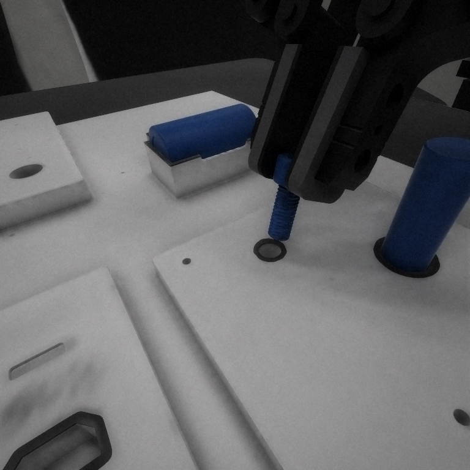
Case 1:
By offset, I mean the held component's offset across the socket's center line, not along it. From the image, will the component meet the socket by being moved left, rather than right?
Yes

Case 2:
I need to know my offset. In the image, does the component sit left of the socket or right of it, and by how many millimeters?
Right of it, 2.8 mm

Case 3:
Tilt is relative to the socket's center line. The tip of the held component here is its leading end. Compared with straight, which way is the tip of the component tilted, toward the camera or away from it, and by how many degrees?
Toward the camera, 12°

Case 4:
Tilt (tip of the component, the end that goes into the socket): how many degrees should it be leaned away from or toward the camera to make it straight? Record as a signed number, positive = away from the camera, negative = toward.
12°

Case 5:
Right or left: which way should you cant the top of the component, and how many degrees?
Left, 8 degrees
